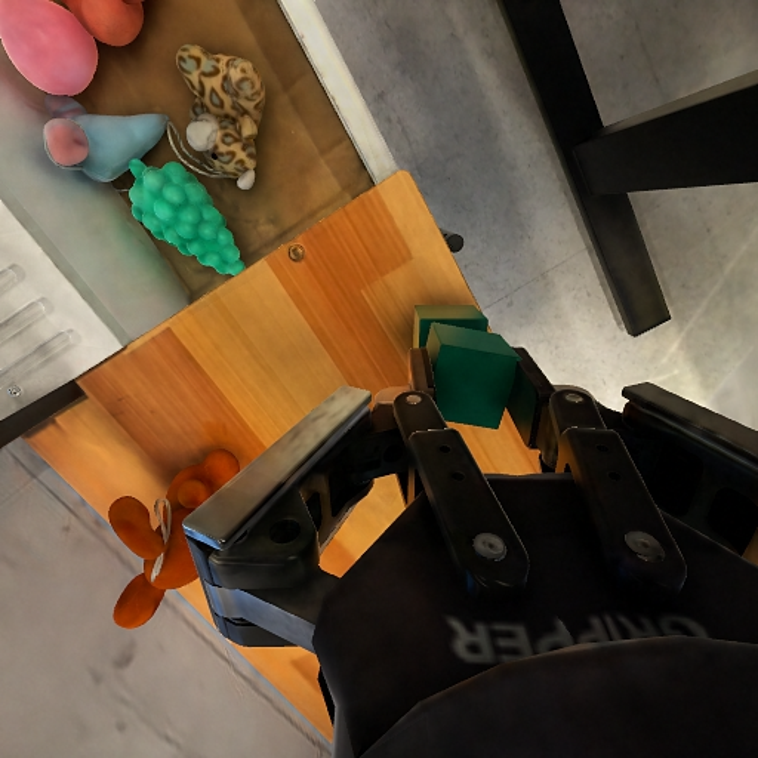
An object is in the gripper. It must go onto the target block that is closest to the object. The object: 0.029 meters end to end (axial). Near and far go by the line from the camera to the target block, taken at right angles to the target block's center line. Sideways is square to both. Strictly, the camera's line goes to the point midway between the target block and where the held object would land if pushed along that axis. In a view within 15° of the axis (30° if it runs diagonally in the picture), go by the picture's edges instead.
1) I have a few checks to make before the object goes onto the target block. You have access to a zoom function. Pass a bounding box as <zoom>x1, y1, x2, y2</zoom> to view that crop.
<zoom>380, 280, 540, 440</zoom>
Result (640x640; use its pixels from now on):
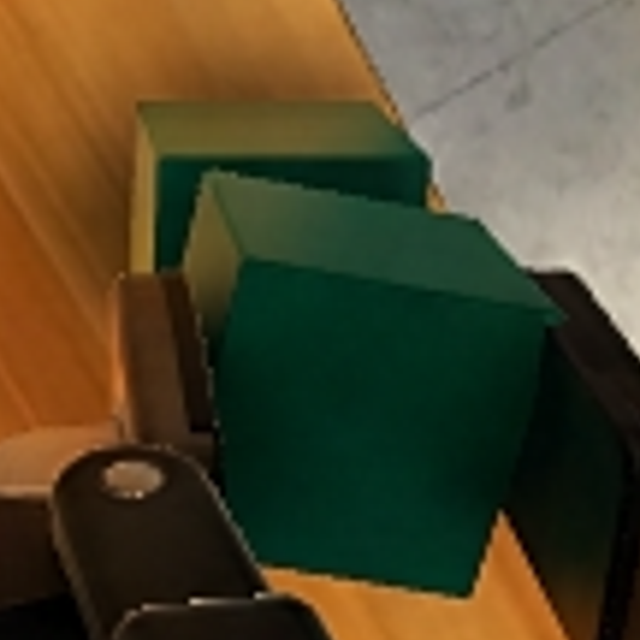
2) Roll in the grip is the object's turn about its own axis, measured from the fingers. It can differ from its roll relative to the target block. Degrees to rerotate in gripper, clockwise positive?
-11.9°
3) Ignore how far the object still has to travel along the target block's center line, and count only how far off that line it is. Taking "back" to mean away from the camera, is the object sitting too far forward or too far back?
too far back
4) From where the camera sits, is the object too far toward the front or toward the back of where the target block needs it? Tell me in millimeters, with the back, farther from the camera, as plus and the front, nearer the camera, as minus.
+1.8 mm
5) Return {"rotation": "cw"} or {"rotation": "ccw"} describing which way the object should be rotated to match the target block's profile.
{"rotation": "ccw"}
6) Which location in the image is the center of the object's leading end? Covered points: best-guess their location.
(307, 324)
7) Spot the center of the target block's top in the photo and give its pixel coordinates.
(286, 290)
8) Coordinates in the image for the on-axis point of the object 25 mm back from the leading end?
(353, 419)
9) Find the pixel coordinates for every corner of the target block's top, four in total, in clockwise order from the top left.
(155, 155), (434, 155), (409, 417), (146, 418)
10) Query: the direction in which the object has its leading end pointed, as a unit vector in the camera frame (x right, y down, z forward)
[0.00, -0.39, 0.92]
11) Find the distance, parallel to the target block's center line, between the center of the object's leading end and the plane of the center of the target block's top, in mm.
7.1 mm
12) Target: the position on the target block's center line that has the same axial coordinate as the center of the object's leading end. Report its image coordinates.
(297, 311)
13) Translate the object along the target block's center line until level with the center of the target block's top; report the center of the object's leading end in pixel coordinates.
(296, 302)
